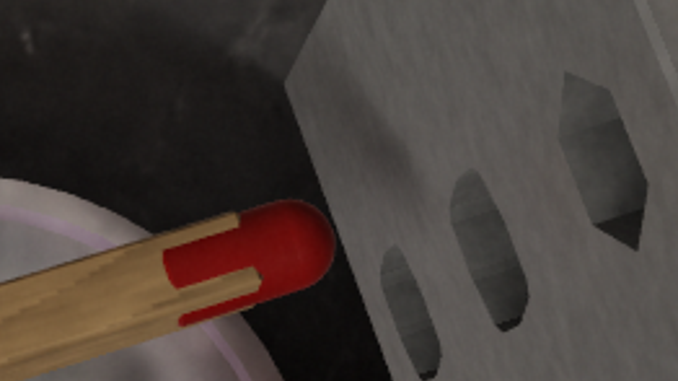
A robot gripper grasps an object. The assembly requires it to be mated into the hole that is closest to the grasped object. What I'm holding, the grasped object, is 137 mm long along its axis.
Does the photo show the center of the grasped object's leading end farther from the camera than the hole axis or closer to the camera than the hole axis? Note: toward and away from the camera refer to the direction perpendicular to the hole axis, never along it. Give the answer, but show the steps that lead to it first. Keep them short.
Leading end at (332, 231), hole at (487, 251)
Gap along the axis ≈ 10.6 mm
Pushed straight in, it lands at (455, 191)
Its miss has a component of 10.9 px farther from the camera
Scale that way ≈ 3.99 px/mm
Offset = 10.9 / 3.99 = 2.7 mm
Answer: Farther
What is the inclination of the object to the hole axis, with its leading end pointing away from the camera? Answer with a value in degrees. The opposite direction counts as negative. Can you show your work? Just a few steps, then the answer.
If it were straight, the object would be seen about 76° from end-on
It's seen about 77° from end-on
Its tail end leans 77 - 76 = 1° farther from the camera, so its leading end points closer to the camera
Answer: -1
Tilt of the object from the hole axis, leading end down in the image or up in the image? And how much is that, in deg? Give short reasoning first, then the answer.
Leading end at (332, 231)
20 mm back along its center line: (88, 307)
If it were straight, that would be at (90, 310)
The difference has a component of 2.9 px up in the image
At about 13.1 px/mm, that's 2.9 / 13.1 = 0.2 mm
Its tail end leans asin(0.2 / 20) = 1° that way, so its leading end points down in the image
Answer: Down, 1°
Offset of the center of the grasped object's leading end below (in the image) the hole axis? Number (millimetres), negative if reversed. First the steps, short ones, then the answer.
Leading end at (332, 231), hole at (487, 251)
Gap along the axis ≈ 10.6 mm
Pushed straight in, it lands at (455, 191)
Its miss has a component of 66.7 px up in the image
Scale that way ≈ 12.75 px/mm
Offset = 66.7 / 12.75 = 5.2 mm
Answer: -5.2
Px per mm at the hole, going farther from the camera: 4.1
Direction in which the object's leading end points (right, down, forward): [0.94, -0.29, 0.17]
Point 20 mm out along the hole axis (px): (247, 331)
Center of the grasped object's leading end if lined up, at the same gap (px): (361, 293)
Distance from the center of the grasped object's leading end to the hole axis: 5.9 mm
